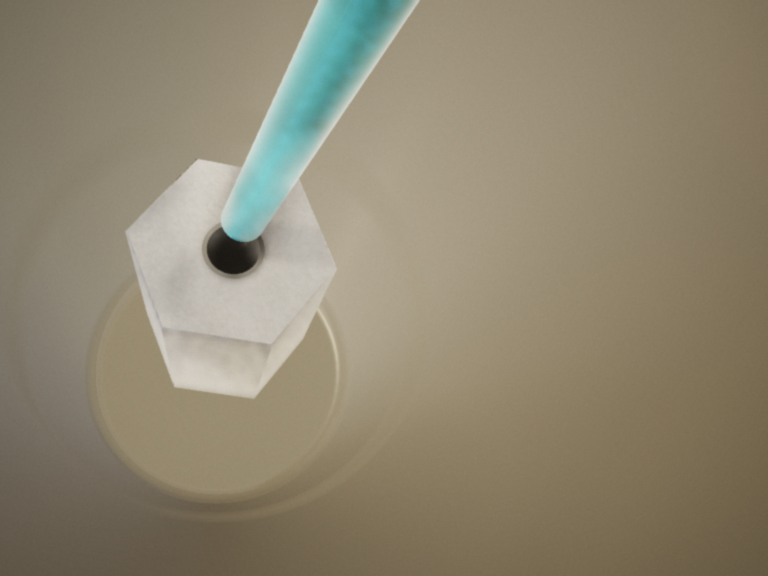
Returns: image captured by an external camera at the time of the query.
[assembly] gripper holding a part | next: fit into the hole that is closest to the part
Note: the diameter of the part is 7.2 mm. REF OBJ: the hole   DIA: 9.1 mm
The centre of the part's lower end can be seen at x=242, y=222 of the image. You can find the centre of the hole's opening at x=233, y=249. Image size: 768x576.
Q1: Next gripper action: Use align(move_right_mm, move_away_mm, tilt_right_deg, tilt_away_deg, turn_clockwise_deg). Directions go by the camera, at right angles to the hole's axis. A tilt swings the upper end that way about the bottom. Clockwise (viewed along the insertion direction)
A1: align(-1.0, -1.6, -7, 5, 0)
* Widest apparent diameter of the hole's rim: 53 px
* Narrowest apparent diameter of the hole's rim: 49 px
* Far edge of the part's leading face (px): x=244, y=201
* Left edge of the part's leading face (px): x=219, y=219
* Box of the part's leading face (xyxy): [219, 201, 263, 243]
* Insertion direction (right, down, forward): [-0.21, 0.29, 0.93]
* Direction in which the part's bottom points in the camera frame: [-0.32, 0.19, 0.93]
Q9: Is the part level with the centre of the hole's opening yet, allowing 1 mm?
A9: No
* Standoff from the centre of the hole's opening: 9.0 mm
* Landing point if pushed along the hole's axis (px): x=239, y=241
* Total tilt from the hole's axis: 8°
